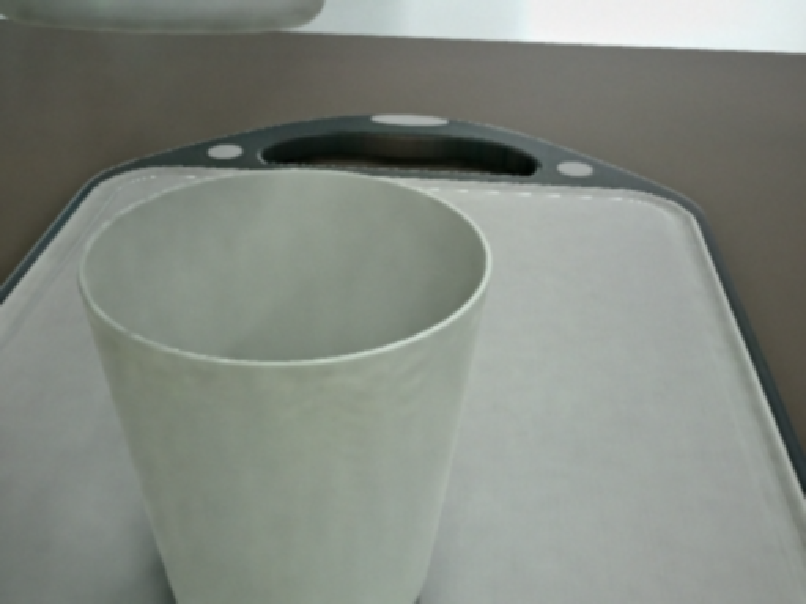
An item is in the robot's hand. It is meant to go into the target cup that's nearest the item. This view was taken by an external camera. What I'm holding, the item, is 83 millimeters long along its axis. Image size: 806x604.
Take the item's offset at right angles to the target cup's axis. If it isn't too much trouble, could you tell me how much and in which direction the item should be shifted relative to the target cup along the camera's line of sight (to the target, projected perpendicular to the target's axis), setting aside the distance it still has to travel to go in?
14.4 mm toward the camera
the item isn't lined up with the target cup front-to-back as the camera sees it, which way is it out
back, away from the camera
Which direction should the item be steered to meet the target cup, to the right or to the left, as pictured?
It should be steered to the right.
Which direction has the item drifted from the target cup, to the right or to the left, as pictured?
It has drifted to the left.
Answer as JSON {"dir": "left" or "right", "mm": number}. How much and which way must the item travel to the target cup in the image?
{"dir": "right", "mm": 19.4}
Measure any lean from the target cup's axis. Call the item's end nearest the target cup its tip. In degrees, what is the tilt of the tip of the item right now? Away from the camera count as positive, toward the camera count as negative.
-12°
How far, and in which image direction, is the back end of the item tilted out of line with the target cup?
4° to the right
